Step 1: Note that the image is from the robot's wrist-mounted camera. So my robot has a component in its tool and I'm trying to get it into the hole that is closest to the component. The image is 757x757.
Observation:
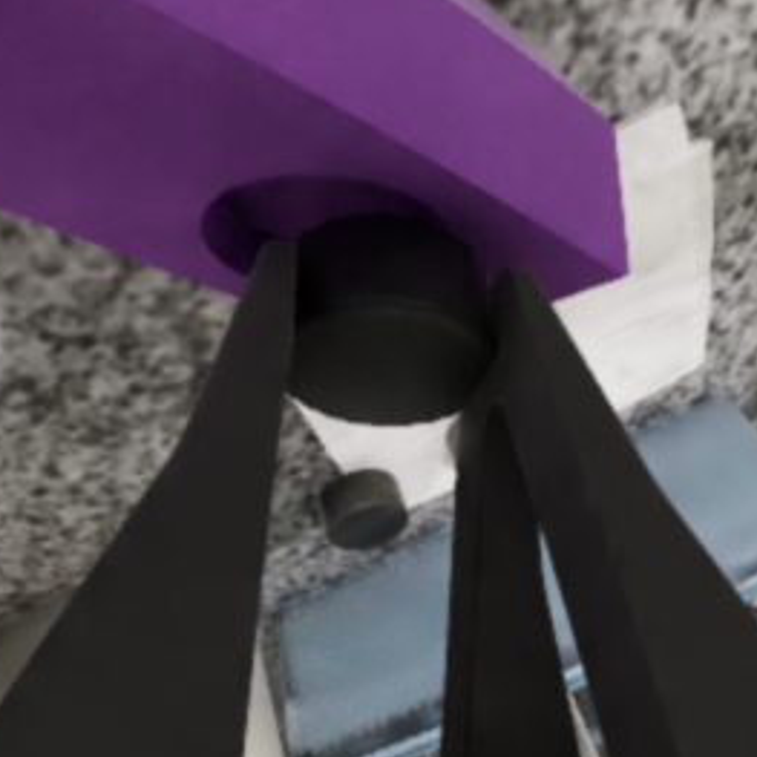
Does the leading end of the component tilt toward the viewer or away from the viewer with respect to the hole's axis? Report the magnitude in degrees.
Away, 13°

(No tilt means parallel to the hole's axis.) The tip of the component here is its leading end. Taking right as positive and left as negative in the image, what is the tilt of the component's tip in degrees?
-2°

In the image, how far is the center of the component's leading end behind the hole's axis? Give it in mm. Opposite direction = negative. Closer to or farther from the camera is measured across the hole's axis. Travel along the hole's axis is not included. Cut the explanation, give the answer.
2.5
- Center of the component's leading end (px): (381, 283)
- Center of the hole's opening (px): (328, 244)
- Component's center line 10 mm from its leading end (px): (381, 351)
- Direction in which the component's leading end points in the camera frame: [0.01, -0.81, 0.58]
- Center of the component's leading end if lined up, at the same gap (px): (325, 270)
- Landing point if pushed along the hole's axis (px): (383, 257)
